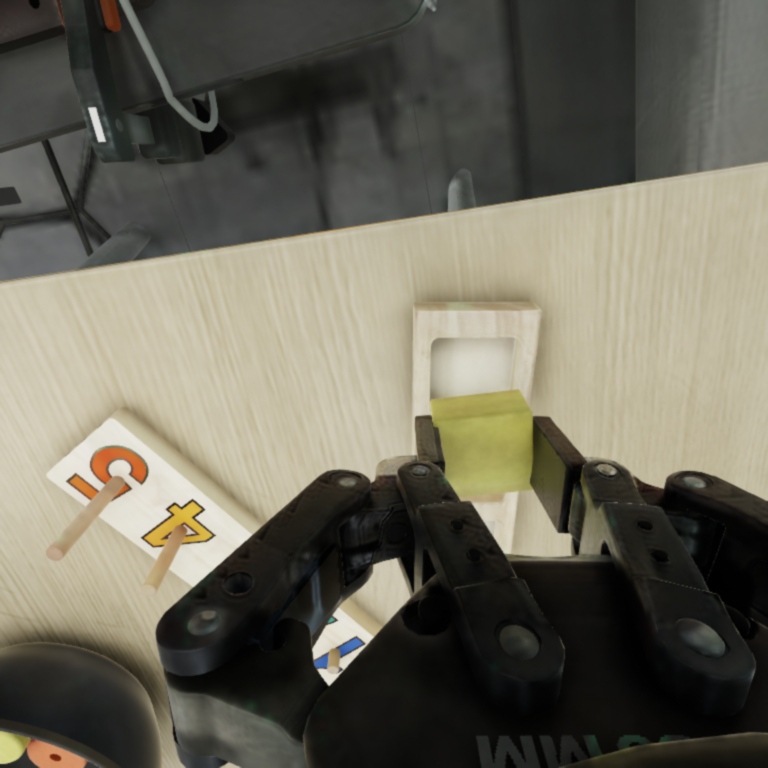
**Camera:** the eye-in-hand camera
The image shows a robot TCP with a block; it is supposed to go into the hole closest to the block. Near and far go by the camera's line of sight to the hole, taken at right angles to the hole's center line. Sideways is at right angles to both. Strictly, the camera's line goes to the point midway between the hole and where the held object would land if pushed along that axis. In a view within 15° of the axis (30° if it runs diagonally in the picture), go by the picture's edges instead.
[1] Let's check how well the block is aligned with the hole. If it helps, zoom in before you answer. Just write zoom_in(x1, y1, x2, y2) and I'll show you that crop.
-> zoom_in(350, 300, 570, 520)
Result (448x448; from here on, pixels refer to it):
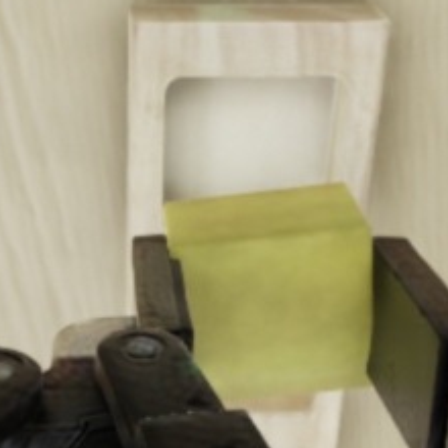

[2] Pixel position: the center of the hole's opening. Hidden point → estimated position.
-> (252, 159)

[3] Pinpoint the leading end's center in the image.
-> (258, 267)

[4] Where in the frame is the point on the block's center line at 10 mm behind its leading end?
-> (268, 297)

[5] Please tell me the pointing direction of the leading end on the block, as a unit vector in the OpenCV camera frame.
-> [0.02, -0.42, 0.91]

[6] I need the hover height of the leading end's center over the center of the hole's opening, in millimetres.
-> 49.2

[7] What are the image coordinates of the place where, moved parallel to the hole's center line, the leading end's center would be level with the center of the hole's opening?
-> (219, 154)

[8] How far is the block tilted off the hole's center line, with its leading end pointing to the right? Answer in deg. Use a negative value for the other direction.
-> 1

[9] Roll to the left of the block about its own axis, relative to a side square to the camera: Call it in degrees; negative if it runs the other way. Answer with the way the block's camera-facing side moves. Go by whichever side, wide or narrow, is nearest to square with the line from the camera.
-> -11

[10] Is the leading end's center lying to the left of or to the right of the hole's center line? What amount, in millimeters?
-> 6.3 mm left

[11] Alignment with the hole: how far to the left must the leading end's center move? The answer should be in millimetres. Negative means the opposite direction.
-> -6.3

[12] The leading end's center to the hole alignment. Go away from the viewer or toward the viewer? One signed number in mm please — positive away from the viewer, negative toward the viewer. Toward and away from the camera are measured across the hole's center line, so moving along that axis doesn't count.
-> 4.0

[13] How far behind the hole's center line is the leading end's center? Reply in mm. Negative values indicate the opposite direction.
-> -4.0

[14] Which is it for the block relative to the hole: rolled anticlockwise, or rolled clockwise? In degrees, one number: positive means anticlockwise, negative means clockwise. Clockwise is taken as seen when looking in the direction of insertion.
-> 8

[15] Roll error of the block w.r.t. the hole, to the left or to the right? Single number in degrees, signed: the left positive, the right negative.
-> 8
